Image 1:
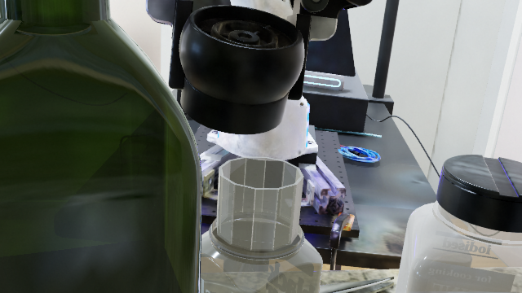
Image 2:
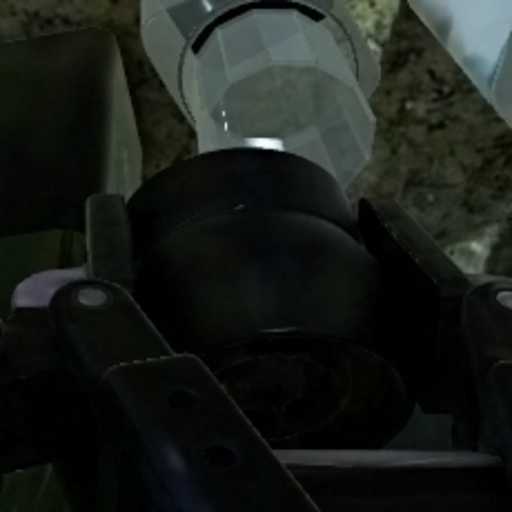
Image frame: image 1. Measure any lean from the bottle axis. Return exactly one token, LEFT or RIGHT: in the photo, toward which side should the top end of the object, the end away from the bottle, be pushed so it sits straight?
LEFT
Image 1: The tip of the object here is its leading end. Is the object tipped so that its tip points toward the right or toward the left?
Its tip points toward the left.
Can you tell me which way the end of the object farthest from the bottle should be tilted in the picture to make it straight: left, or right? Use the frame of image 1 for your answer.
Left
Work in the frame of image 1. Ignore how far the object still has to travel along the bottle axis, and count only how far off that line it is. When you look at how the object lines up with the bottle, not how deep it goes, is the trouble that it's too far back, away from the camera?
No
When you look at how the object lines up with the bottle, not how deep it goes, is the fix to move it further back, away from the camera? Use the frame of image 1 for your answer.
Yes
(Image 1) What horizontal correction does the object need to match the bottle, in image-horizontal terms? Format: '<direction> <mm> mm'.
right 15.3 mm
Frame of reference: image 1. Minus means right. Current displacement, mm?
15.3 mm
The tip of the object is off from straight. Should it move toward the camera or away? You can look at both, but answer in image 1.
toward
